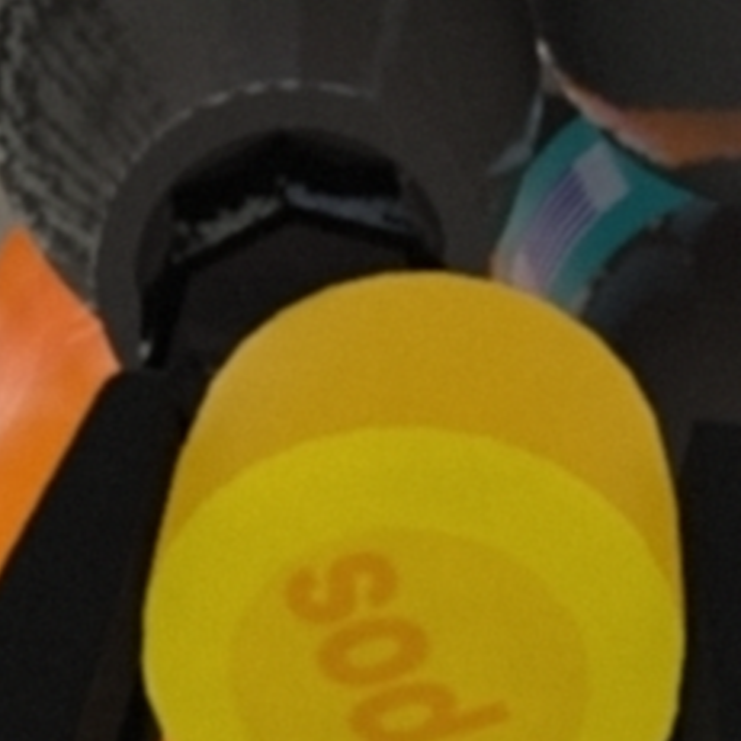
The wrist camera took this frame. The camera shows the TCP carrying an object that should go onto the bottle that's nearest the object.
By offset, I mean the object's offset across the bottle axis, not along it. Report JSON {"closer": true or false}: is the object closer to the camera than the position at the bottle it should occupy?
{"closer": true}
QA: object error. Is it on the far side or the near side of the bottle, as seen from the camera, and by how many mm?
Near side, 3.3 mm
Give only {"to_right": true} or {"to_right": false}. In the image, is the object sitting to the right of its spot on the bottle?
{"to_right": true}
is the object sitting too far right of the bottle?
yes
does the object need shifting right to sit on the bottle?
no
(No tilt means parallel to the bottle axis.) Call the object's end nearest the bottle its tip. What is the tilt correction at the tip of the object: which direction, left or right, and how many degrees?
Left, 9°
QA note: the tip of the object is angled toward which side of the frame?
Right
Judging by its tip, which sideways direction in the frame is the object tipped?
Right
